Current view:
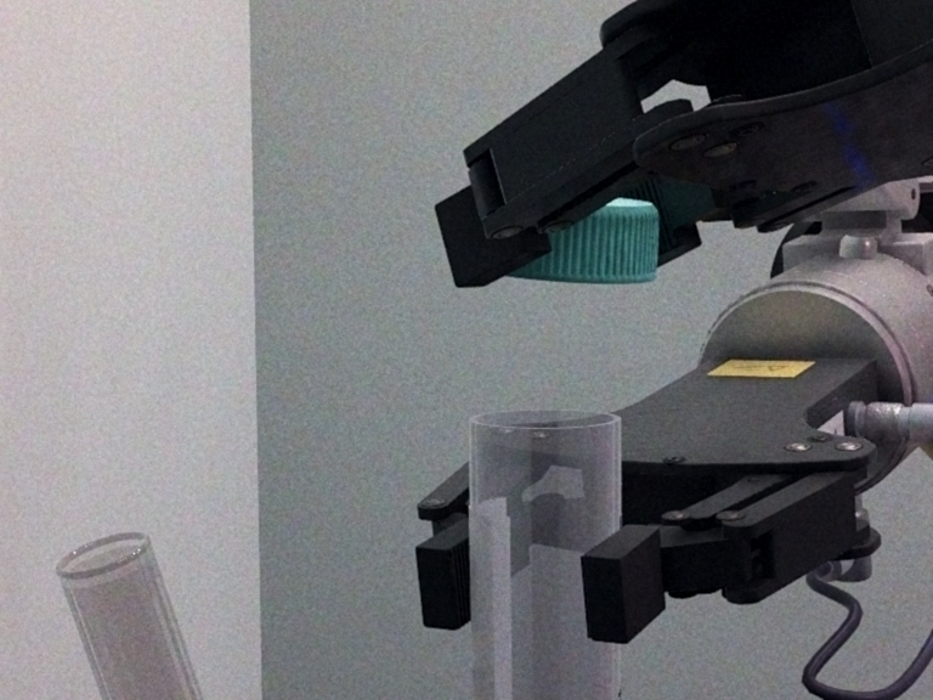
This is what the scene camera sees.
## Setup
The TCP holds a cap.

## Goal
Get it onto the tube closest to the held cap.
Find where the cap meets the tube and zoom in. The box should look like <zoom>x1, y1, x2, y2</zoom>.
<zoom>380, 190, 690, 500</zoom>
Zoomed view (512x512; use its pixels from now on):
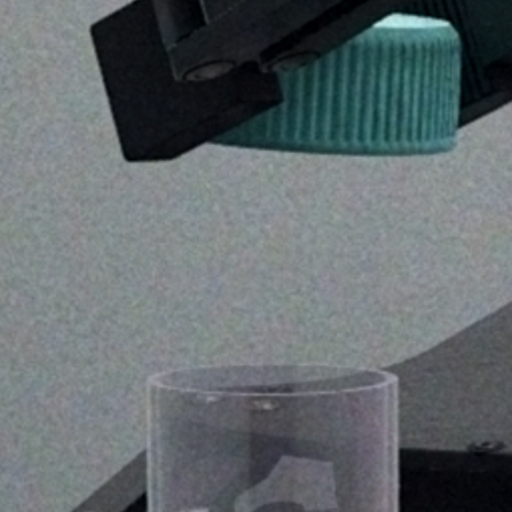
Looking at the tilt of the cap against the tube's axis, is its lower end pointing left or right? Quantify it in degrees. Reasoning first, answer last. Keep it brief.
Lower end at (304, 137)
10 mm back along its center line: (310, 49)
If it were straight, that would be at (303, 48)
The difference has a component of 6.3 px right
At about 8.92 px/mm, that's 6.3 / 8.92 = 0.7 mm
Its upper end leans asin(0.7 / 10) = 4° that way, so its lower end points left
Answer: 4 degrees left
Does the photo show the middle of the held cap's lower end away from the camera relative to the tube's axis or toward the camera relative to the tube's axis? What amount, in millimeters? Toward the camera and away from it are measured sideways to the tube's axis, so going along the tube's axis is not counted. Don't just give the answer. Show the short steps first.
Lower end at (304, 137), tube at (271, 377)
Gap along the axis ≈ 26.5 mm
Pushed straight on, it lands at (305, 371)
Its miss has a component of 5.6 px away from the camera
Scale that way ≈ 1.04 px/mm
Offset = 5.6 / 1.04 = 5.4 mm
Answer: 5.4 mm away
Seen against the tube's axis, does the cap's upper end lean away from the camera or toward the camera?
Toward
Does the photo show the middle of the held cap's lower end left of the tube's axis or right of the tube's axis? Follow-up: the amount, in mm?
3.7 mm right
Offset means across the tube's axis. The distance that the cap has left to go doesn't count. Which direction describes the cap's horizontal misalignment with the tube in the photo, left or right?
Right
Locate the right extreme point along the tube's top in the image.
(399, 377)
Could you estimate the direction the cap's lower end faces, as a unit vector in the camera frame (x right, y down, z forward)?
[-0.06, 0.99, 0.15]
